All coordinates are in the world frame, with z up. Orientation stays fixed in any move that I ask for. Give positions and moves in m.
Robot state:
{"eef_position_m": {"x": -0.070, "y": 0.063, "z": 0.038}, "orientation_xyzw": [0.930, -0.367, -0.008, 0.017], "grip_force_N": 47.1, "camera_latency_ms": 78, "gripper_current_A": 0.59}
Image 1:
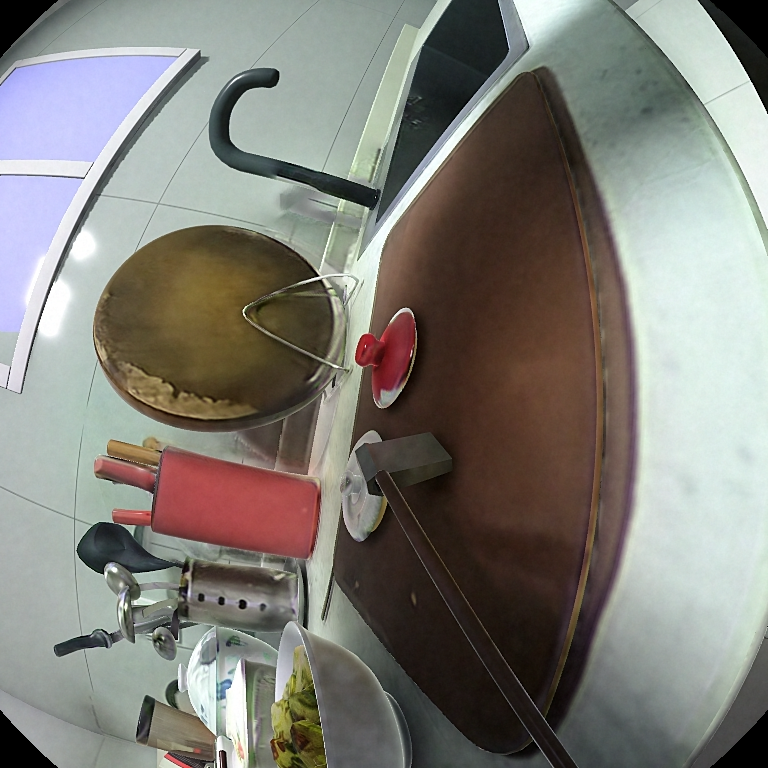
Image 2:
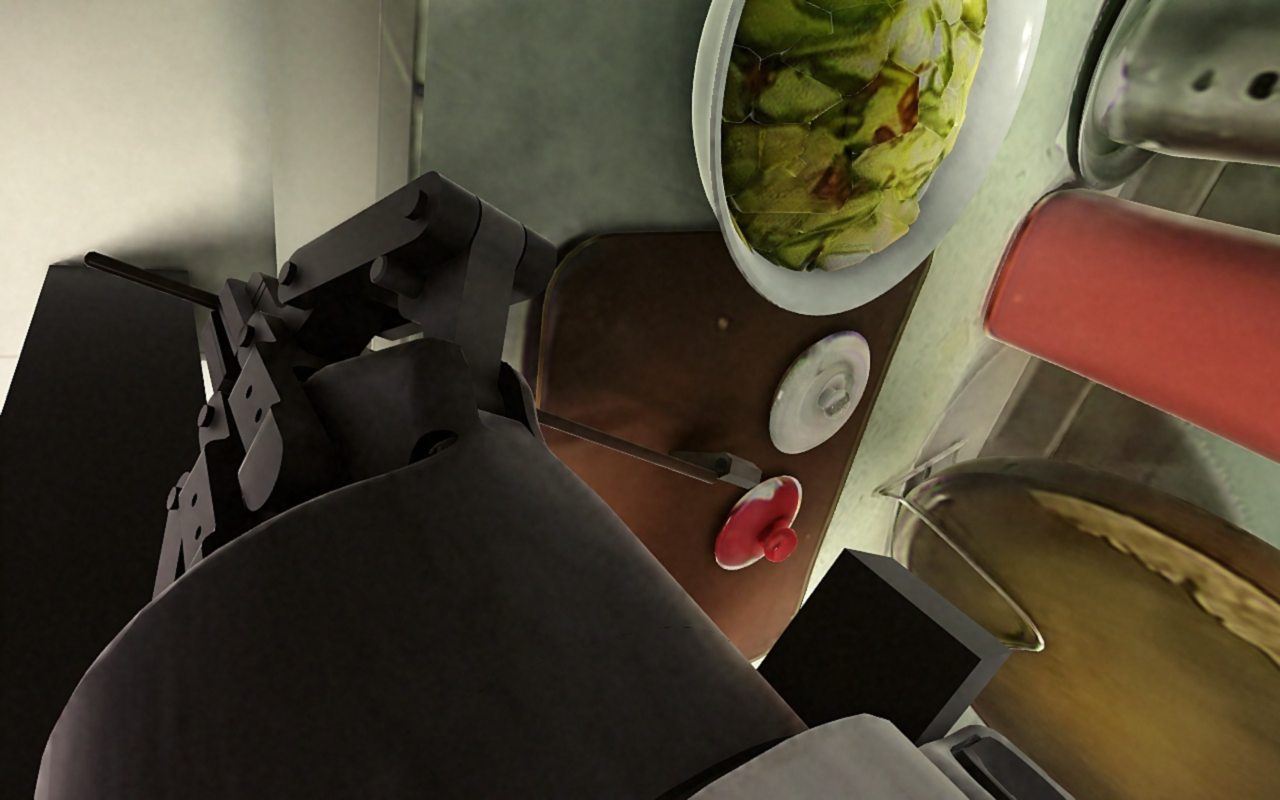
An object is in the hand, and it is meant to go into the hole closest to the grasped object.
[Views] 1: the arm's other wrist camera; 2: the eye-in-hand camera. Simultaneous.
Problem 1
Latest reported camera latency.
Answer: 78 ms

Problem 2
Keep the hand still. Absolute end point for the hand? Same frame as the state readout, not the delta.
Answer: {"x": -0.070, "y": 0.063, "z": 0.038}
